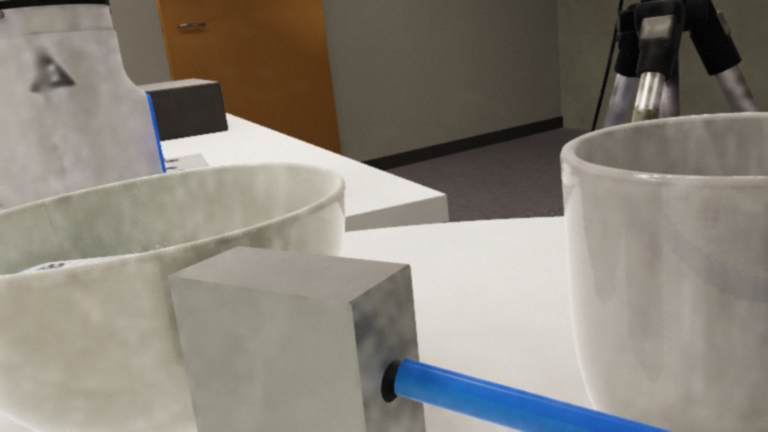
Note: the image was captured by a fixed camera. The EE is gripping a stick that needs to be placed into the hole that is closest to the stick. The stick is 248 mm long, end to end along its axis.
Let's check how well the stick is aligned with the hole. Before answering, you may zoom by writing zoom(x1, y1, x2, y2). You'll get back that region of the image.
zoom(320, 242, 510, 432)
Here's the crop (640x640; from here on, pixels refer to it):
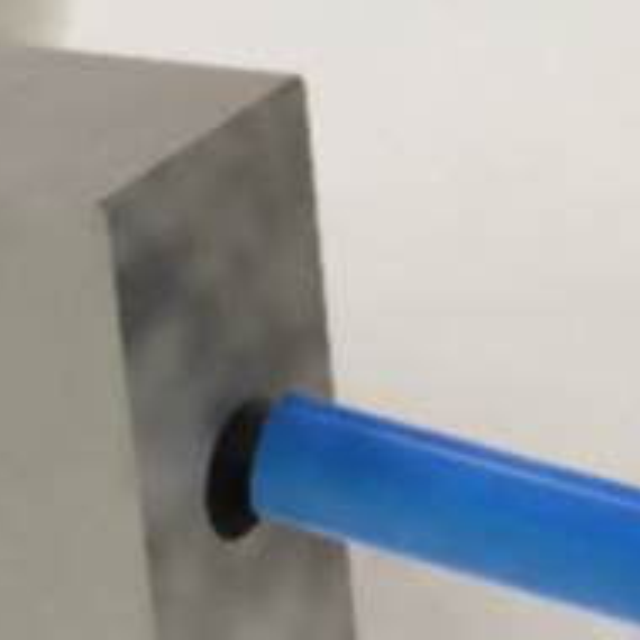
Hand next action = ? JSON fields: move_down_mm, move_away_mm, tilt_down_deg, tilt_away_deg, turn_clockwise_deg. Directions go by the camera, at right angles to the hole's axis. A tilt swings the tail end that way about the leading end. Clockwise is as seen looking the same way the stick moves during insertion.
{"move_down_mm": 1.3, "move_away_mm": 1.3, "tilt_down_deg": -4, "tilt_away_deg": -9, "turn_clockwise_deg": 0}
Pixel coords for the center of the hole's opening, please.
(246, 468)
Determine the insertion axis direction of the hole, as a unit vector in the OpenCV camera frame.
[-0.84, -0.05, 0.54]
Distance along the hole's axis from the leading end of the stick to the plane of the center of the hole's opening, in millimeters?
2 mm
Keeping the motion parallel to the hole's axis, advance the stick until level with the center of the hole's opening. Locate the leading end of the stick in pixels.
(240, 445)
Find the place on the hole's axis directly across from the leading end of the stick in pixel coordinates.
(278, 475)
